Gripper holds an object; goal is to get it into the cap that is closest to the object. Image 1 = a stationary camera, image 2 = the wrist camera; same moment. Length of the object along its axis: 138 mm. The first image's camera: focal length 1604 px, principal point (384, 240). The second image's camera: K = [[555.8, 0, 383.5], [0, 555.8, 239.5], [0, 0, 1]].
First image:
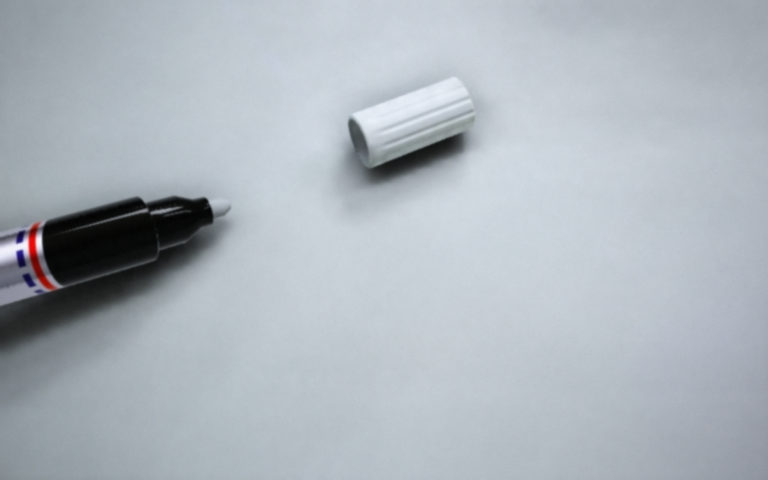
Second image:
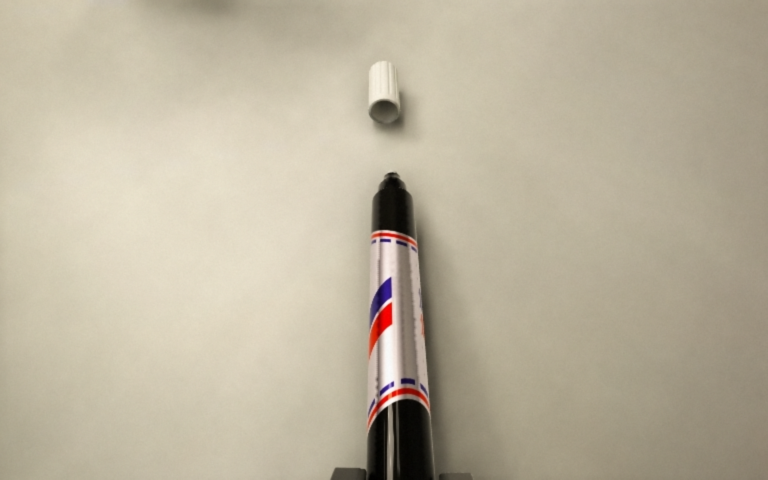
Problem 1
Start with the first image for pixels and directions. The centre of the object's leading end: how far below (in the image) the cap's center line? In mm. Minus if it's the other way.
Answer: 3
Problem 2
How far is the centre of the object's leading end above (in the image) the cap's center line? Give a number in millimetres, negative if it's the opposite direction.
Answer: -3
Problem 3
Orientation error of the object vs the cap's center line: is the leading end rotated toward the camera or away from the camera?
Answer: Away
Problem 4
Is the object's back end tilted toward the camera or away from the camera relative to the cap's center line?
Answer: Toward
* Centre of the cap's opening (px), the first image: (359, 141)
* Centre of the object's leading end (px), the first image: (231, 204)
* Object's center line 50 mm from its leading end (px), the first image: (21, 263)
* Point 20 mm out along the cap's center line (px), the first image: (281, 171)
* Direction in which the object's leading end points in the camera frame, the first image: [0.87, -0.27, 0.41]
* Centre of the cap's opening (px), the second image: (384, 111)
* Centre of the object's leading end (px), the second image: (391, 170)
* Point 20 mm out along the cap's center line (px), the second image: (385, 143)
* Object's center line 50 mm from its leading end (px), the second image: (394, 257)
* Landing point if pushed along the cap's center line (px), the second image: (389, 115)
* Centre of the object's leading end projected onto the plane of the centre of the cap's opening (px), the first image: (362, 153)
